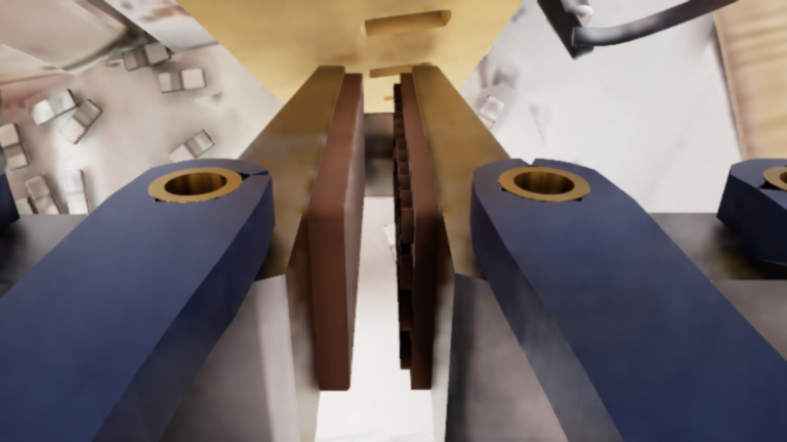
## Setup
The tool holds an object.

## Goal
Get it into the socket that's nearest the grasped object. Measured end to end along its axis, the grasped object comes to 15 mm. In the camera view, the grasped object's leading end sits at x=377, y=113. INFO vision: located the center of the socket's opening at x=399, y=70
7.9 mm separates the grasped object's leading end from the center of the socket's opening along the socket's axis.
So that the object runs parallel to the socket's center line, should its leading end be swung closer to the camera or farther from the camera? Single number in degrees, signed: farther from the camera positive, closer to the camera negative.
-5
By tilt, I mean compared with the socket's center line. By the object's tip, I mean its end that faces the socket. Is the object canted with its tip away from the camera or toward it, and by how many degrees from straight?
Tip away from the camera, 5°
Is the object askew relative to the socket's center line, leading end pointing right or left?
right
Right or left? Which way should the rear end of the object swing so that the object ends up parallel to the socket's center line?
right
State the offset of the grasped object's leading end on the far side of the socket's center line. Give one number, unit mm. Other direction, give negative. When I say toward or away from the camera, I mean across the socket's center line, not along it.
-3.7
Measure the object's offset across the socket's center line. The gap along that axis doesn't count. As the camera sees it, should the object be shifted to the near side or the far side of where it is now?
the far side
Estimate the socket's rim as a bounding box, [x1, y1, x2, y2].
[365, 61, 434, 78]
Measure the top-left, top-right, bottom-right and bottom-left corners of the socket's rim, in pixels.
x=365, y=69, x=434, y=61, x=430, y=70, x=367, y=78
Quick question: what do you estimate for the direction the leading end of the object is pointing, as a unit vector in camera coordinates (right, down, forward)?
[-0.03, -1.00, 0.03]
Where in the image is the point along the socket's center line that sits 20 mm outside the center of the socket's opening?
x=413, y=177
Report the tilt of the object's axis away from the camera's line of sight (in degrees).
78°
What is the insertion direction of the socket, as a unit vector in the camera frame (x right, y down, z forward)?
[-0.13, -0.99, -0.04]
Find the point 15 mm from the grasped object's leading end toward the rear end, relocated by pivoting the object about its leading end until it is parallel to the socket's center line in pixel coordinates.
x=388, y=195
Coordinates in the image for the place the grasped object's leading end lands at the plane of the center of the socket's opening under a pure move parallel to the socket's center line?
x=371, y=69
